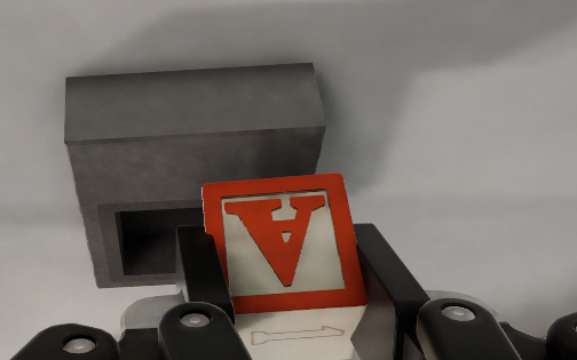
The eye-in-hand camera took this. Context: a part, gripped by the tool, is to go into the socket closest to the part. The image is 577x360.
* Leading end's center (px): (270, 211)
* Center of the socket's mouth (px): (187, 242)
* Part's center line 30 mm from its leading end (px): (288, 338)
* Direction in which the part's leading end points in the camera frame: [-0.03, -0.81, 0.59]
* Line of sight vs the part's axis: 60.8 deg
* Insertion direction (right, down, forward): [-0.04, -0.80, 0.60]
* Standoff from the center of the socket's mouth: 7.9 mm
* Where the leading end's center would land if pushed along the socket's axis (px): (266, 182)
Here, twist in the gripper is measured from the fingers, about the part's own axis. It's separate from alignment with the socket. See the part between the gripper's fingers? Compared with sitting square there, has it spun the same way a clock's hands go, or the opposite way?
It has spun the opposite way to a clock's hands, by 7.0°.
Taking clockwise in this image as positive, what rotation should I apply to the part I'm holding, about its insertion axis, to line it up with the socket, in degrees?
+4.2°
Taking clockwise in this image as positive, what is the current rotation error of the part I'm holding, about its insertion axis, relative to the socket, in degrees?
-4.2°
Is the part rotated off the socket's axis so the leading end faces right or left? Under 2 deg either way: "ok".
ok
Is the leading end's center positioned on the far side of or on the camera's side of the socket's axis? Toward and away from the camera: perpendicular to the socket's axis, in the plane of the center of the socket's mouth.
Camera's side
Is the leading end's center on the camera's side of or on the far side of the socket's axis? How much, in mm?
Camera's side, 25.8 mm
